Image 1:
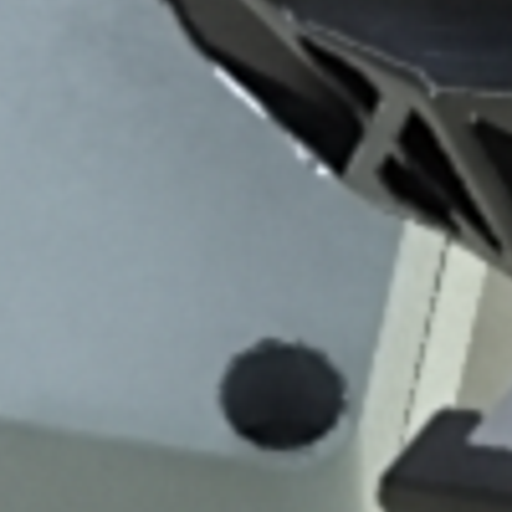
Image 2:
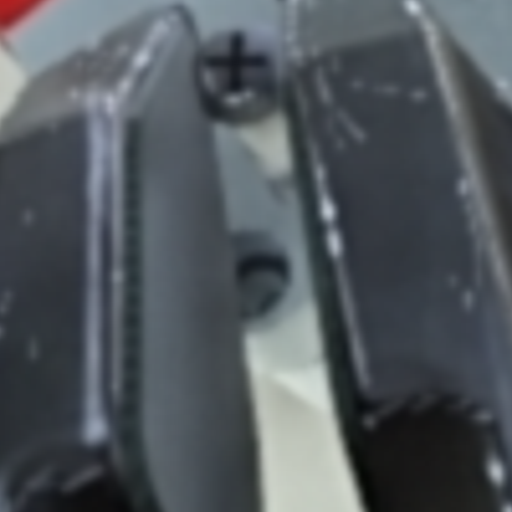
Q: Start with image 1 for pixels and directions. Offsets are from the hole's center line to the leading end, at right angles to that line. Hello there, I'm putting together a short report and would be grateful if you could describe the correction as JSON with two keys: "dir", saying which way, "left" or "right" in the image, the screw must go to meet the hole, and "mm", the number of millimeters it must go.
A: {"dir": "left", "mm": 3}
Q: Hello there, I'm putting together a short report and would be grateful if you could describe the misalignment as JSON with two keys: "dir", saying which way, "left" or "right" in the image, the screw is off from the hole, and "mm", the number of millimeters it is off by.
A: {"dir": "right", "mm": 3}
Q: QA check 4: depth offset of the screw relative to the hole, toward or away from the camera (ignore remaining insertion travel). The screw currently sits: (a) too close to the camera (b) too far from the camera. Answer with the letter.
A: b
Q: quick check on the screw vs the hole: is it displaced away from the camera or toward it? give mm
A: away from the camera, 7 mm
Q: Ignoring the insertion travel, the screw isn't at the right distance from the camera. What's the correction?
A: Bring it closer to the camera.
